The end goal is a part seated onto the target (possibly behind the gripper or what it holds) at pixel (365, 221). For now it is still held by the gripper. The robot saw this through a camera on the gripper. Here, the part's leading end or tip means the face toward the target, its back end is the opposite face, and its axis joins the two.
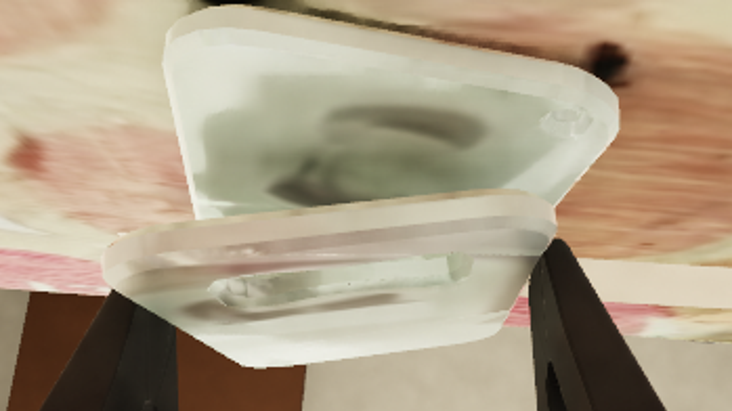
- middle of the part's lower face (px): (356, 289)
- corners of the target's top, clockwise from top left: (139, 32), (644, 118), (470, 309), (207, 280)
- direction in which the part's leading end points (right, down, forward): [-0.14, -0.97, 0.18]
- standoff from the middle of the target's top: 8.4 mm
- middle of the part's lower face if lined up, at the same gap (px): (360, 277)
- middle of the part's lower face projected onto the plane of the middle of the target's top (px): (361, 235)
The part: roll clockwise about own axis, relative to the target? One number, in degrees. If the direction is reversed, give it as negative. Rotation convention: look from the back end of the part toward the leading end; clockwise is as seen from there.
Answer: -9
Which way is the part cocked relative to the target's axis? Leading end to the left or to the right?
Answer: left
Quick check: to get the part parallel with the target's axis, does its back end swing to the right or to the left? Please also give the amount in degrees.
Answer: 12° left
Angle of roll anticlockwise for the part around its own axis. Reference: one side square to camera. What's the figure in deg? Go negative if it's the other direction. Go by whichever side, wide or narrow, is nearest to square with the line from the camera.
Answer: +3
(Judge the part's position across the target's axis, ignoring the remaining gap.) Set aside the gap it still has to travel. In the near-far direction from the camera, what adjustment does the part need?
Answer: Move it nearer the camera.
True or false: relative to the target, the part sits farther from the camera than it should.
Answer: True
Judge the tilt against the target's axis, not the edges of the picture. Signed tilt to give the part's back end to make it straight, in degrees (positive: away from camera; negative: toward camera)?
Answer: -3°
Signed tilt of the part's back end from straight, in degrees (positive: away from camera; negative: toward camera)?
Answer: +3°
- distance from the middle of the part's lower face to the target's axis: 6.2 mm
